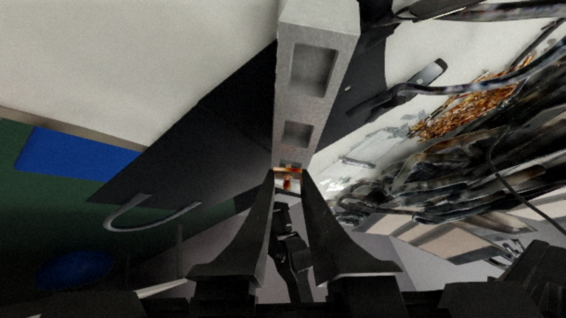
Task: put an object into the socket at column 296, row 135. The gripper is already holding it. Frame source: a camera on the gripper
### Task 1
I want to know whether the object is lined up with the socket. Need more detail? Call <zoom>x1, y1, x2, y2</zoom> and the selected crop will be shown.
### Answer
<zoom>260, 110, 360, 210</zoom>
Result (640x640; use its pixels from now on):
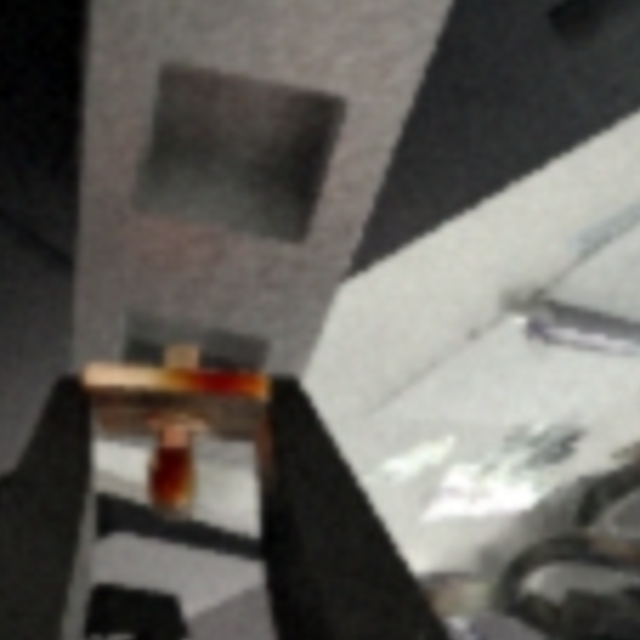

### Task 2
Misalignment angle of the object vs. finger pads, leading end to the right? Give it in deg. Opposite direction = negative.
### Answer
5

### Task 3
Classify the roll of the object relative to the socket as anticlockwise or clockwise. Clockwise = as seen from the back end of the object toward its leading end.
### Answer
anticlockwise

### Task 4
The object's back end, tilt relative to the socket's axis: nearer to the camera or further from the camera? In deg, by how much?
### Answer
further, 15 degrees

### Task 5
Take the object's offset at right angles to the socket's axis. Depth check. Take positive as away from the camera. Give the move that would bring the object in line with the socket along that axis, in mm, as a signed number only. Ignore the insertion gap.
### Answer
-18.0

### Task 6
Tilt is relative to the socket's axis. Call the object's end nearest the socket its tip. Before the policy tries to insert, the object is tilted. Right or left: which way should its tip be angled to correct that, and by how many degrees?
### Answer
Right, 8 degrees

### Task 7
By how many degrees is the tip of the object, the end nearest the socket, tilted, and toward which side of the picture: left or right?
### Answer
8° to the left

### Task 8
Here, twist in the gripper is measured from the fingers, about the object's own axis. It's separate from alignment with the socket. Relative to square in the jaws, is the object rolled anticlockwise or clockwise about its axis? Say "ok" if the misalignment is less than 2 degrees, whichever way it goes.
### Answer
anticlockwise

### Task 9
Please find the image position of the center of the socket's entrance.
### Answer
(232, 158)

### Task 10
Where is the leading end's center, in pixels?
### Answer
(182, 349)

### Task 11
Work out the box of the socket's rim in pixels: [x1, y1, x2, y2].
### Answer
[131, 56, 352, 246]

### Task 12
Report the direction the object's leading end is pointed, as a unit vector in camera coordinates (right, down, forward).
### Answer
[0.08, -0.95, 0.30]

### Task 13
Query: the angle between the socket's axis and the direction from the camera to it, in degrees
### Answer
50 degrees

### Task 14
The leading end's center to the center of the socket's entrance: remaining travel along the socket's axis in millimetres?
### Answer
14.7 mm

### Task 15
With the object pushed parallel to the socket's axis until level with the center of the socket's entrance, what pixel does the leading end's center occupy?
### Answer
(203, 249)

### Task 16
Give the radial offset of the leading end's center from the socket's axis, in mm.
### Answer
18.0 mm
